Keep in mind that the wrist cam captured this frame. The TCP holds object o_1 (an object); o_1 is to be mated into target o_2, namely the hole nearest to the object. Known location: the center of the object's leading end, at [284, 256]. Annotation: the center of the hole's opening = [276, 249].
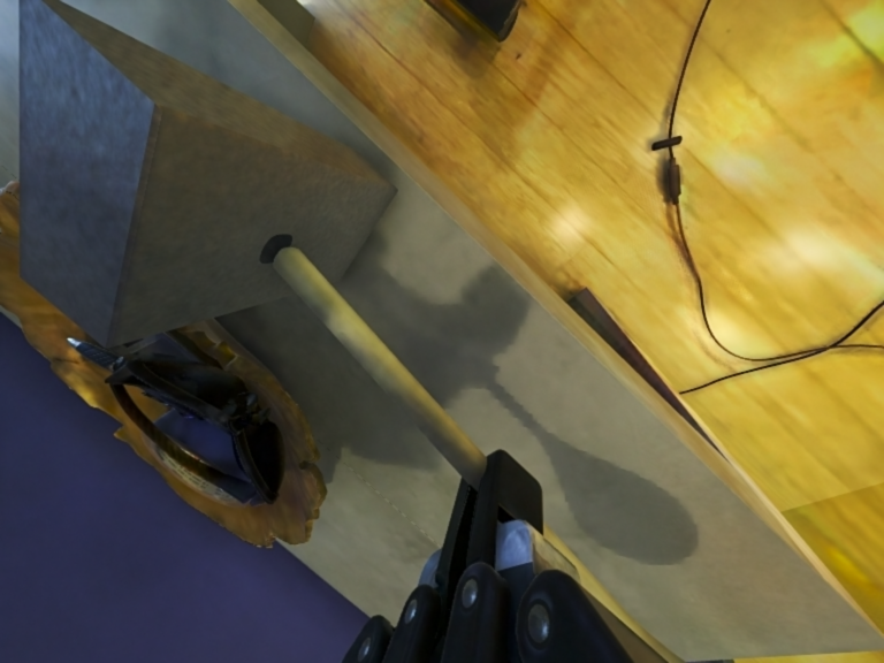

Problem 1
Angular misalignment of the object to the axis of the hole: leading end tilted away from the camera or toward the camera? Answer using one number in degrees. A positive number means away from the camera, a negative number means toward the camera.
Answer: 6

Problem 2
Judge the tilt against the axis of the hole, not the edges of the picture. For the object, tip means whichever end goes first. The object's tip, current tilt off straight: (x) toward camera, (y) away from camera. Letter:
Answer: y

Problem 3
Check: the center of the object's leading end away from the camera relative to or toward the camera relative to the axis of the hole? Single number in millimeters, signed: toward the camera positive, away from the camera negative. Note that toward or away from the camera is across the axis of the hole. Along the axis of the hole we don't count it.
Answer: -2.4

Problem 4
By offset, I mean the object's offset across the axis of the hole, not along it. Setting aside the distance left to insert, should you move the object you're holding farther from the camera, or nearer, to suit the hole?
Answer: Nearer

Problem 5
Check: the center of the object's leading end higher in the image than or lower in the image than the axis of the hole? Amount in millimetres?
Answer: 0.0 mm

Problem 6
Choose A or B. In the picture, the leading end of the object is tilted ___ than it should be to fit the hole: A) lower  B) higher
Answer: B

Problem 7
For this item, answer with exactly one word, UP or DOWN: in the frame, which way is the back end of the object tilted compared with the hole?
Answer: DOWN

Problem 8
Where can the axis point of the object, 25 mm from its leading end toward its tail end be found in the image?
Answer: [328, 304]

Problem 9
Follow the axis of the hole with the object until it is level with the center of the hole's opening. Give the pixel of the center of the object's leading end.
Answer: [279, 251]
